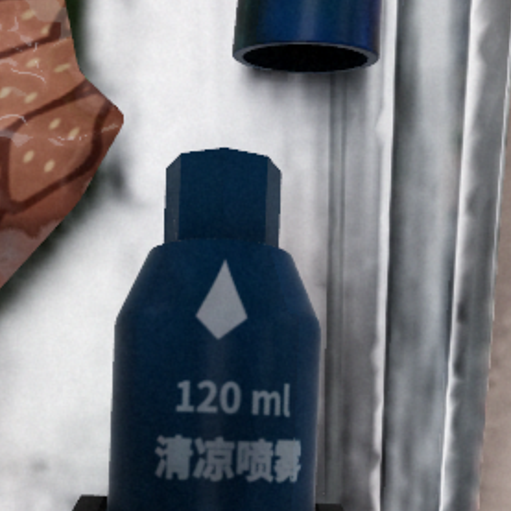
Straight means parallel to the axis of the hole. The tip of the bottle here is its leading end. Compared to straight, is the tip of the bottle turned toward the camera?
No
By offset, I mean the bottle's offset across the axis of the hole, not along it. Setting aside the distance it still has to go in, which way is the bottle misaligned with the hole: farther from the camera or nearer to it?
Nearer
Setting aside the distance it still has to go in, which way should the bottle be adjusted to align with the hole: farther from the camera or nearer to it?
Farther
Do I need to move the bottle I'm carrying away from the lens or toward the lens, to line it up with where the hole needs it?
I need to move it away from the lens.
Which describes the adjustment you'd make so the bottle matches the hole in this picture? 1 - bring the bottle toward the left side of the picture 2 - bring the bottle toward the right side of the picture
2
